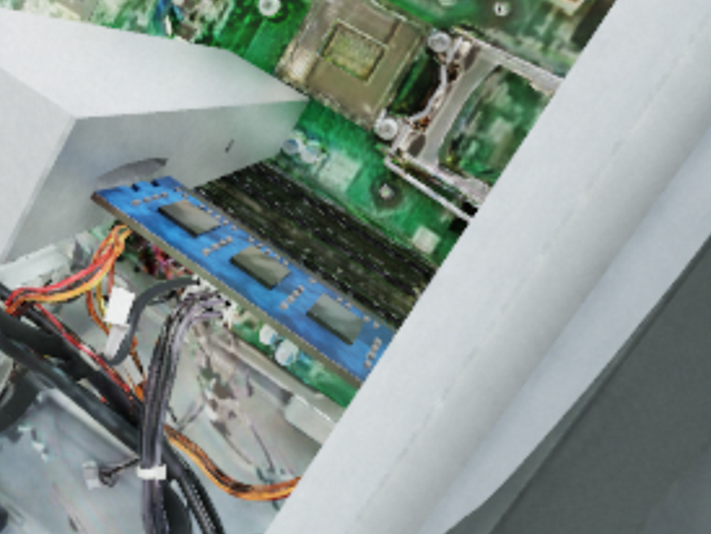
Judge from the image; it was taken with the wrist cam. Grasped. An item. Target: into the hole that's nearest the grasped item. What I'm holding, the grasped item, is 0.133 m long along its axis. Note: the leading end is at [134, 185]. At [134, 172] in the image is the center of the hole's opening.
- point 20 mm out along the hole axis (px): [225, 232]
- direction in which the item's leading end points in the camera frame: [-0.81, -0.52, 0.27]
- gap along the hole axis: 1.5 mm
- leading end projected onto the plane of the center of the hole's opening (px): [127, 181]
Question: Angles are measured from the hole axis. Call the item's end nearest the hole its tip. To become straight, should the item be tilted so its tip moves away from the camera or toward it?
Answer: It should be tilted so its tip moves toward the camera.
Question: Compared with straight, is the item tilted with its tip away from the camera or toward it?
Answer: It's tilted with its tip away from the camera.
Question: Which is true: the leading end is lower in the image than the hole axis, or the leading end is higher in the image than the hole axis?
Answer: lower
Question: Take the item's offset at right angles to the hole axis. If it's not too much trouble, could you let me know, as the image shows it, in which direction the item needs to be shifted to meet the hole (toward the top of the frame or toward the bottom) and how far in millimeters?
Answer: Toward the top of the frame, 2.1 mm
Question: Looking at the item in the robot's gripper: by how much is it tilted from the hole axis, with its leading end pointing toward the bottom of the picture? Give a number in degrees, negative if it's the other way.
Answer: -1
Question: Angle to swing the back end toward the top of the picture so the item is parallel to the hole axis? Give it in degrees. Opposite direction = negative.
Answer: 1
